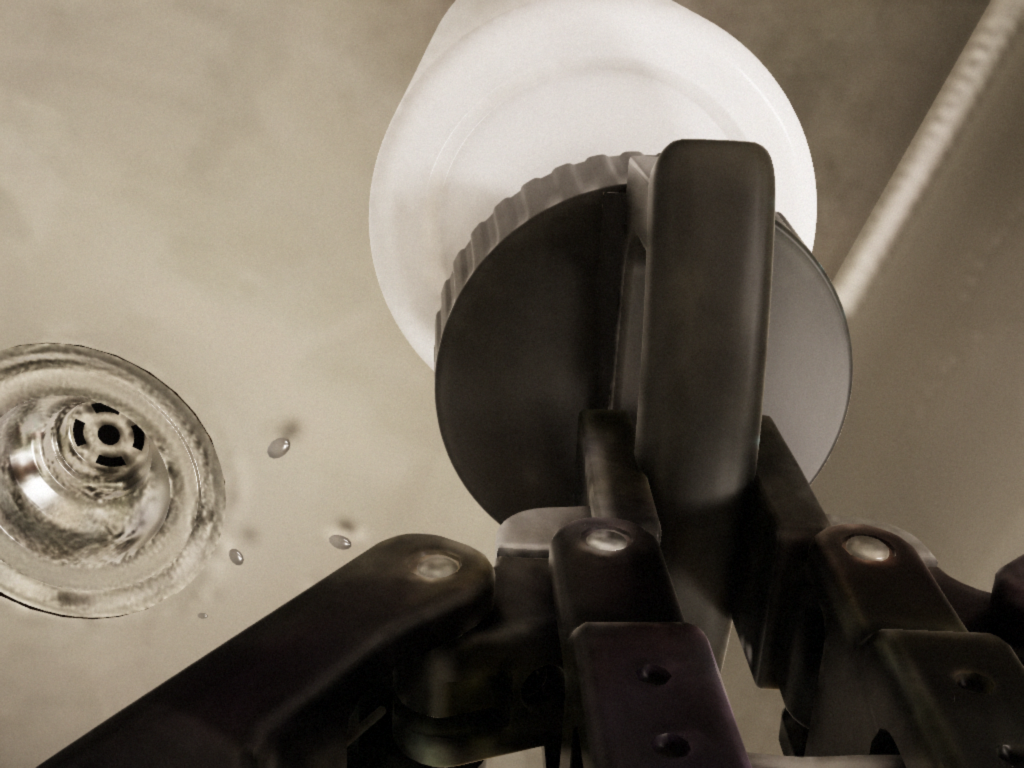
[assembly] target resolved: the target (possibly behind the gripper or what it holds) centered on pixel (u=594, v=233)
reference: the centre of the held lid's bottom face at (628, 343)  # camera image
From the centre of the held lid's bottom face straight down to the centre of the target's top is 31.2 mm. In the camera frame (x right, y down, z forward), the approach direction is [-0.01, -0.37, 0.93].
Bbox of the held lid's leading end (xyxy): [435, 151, 822, 514]
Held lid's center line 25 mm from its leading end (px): (648, 398)
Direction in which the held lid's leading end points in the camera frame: [-0.03, -0.38, 0.93]
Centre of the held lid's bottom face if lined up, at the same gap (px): (608, 279)
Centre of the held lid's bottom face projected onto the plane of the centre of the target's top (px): (612, 291)
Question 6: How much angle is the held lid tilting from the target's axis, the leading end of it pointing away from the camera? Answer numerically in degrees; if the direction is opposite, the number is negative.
-1
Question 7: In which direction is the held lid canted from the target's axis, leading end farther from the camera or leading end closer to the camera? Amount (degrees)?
1° closer
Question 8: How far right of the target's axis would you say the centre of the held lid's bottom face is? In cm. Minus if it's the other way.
0.02
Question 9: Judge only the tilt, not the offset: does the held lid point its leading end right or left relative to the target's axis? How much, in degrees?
1° left
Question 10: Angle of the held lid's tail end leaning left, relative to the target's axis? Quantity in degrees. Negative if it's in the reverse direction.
-1
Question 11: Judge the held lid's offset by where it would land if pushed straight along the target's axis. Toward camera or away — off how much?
12.6 mm away from the camera.
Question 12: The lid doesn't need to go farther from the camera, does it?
No, it doesn't.
